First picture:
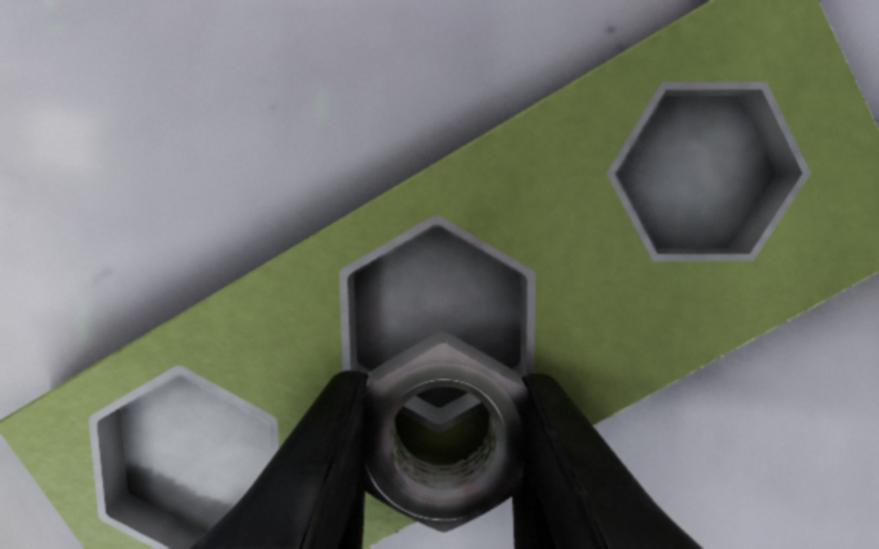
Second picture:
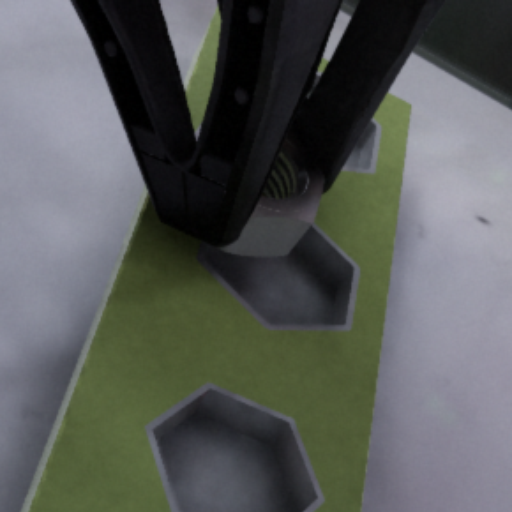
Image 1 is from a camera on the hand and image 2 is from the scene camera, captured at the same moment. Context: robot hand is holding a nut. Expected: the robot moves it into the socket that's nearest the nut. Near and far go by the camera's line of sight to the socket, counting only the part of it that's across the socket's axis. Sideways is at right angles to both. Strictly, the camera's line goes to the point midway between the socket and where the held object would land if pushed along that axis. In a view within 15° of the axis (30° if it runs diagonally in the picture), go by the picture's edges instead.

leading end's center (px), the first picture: (442,415)
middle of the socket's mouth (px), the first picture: (437,327)
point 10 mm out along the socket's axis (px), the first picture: (437,344)
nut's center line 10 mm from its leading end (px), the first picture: (443,436)
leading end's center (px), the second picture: (233,204)
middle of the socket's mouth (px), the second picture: (282,263)
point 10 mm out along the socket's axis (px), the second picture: (306,226)
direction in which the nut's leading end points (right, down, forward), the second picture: [-0.48, 0.47, 0.74]
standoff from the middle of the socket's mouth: 2 mm
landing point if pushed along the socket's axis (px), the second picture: (228,213)
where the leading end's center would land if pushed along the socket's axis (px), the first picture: (442,409)

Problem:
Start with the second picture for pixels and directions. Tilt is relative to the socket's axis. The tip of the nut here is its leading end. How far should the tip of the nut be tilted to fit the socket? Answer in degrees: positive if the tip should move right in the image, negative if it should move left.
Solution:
+4°

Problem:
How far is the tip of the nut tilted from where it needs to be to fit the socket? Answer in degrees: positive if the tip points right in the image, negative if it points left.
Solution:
-4°

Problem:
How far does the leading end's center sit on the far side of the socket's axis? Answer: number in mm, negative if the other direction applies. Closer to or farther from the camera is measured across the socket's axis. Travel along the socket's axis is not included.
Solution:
4

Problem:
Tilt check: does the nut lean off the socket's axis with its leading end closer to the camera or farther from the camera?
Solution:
farther

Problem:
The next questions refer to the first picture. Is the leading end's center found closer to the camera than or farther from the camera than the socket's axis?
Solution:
farther
